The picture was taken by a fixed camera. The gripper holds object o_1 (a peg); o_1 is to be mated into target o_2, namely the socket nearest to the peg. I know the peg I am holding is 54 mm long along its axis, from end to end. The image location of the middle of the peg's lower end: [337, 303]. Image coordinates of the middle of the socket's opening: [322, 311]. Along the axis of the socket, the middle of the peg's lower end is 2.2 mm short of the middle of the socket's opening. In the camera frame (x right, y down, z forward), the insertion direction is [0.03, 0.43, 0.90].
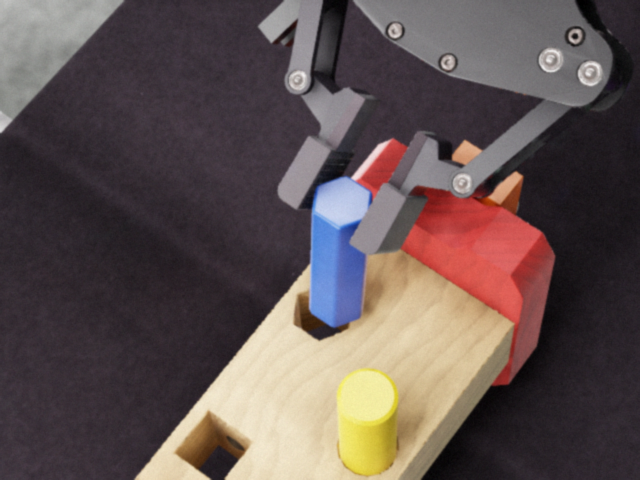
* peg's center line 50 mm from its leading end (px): [342, 209]
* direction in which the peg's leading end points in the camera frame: [-0.02, 0.52, 0.86]
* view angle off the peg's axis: 29 degrees
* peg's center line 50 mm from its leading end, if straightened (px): [332, 226]
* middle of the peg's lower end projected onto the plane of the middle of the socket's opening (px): [337, 306]

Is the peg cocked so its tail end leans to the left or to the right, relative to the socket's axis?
right

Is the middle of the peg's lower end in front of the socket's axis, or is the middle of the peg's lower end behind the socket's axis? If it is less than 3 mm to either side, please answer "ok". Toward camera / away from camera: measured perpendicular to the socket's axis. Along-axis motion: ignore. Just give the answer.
ok

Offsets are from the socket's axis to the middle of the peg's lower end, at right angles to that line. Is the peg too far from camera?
Yes

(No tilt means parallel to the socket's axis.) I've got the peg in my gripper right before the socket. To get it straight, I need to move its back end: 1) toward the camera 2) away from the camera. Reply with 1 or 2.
1

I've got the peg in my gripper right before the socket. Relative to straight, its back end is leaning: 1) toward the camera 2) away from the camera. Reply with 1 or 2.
2

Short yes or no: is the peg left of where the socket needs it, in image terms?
No
